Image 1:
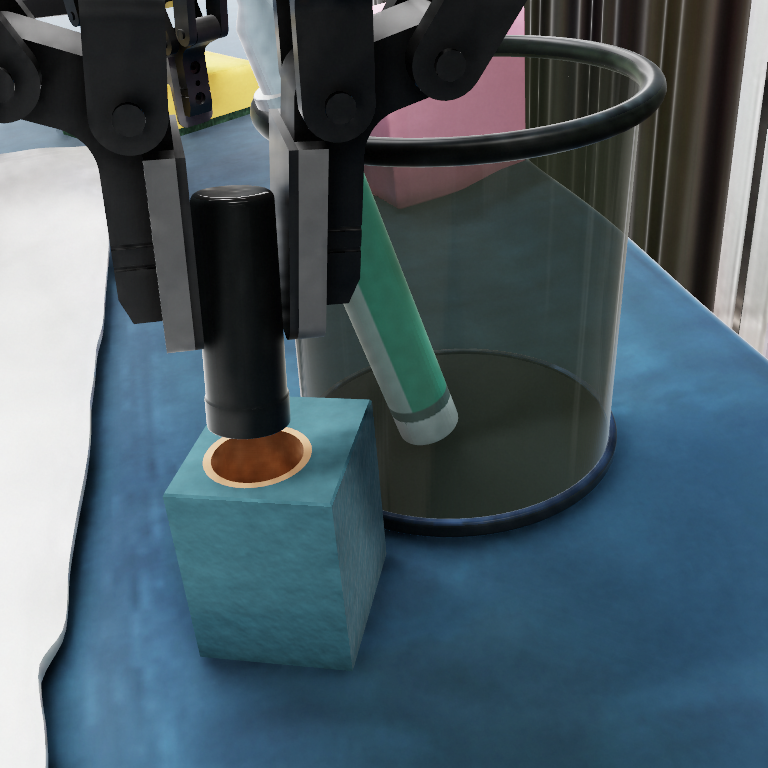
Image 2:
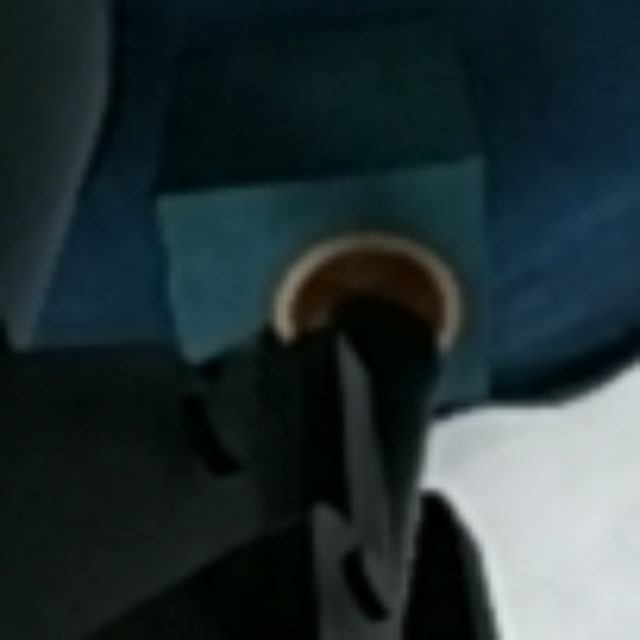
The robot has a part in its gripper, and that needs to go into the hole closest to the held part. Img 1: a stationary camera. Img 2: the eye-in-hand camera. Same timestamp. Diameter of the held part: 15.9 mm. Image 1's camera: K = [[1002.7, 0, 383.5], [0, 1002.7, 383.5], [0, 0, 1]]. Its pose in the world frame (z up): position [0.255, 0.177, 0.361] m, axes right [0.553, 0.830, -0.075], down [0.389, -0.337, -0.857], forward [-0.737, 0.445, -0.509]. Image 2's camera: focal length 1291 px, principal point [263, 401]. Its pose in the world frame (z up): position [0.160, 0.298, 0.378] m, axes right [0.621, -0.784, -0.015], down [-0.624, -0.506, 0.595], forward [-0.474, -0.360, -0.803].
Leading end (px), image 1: [249, 422]
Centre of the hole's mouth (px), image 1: [257, 455]
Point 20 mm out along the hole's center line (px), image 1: [242, 366]
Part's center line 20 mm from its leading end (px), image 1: [241, 323]
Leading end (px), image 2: [372, 355]
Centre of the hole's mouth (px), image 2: [367, 315]
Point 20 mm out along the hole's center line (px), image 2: [377, 419]
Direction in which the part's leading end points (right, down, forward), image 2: [0.19, -0.58, 0.79]
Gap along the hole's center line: 7.6 mm
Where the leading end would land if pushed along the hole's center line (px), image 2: [369, 319]
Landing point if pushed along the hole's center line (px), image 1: [254, 455]
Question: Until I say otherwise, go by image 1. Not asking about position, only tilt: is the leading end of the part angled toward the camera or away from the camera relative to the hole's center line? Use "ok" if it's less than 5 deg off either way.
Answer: Toward
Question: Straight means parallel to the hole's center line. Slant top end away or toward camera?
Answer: toward
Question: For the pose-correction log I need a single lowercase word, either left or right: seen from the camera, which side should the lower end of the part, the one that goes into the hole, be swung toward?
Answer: right
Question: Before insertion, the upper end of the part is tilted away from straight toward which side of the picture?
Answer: Right
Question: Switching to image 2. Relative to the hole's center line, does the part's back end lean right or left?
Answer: Left
